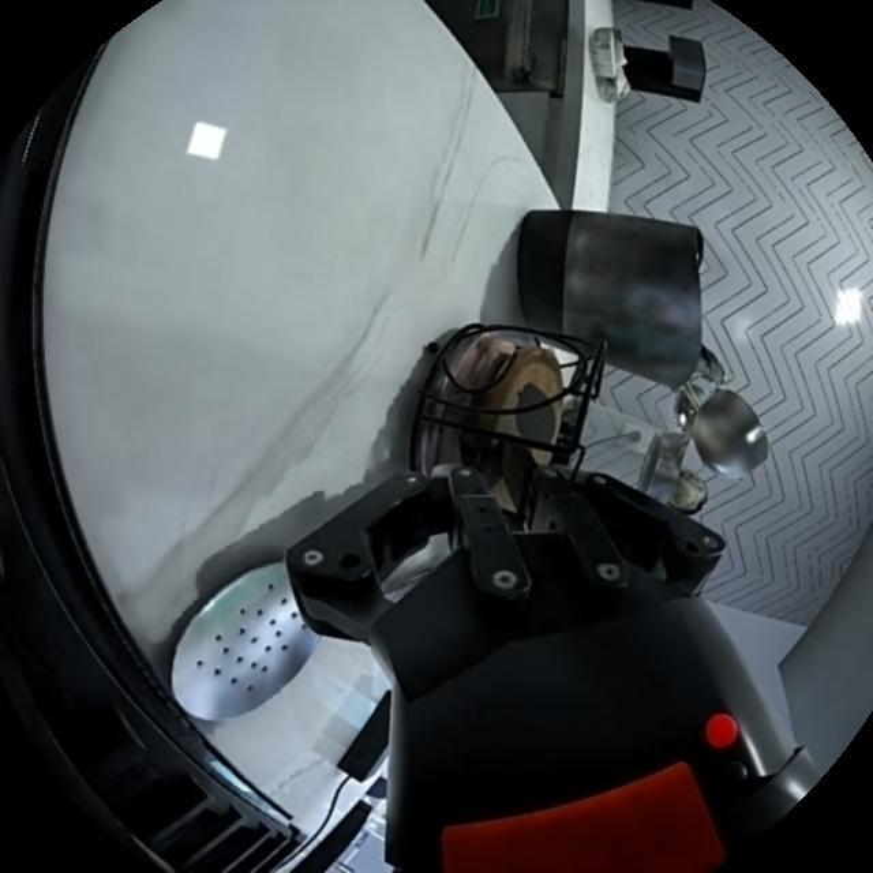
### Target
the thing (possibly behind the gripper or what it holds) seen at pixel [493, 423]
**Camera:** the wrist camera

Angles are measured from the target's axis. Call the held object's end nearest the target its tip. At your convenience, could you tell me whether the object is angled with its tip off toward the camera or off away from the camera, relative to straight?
Away
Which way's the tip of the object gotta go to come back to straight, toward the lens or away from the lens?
Toward
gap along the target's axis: 15.8 mm
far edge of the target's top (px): [510, 429]
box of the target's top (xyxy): [455, 342, 520, 502]
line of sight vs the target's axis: 74.5 degrees
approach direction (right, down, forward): [-0.87, -0.29, 0.40]
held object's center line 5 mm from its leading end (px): [525, 433]
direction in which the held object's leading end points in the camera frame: [-0.78, -0.26, 0.58]
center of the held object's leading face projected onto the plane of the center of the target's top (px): [493, 424]
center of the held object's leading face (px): [518, 431]
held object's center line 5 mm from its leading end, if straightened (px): [526, 434]
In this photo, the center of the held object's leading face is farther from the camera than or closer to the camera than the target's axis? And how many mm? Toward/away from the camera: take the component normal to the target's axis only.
Hard to tell from this view: somewhere between 3.0 mm closer and 10.0 mm farther. I'd look again from closer, or from another side.
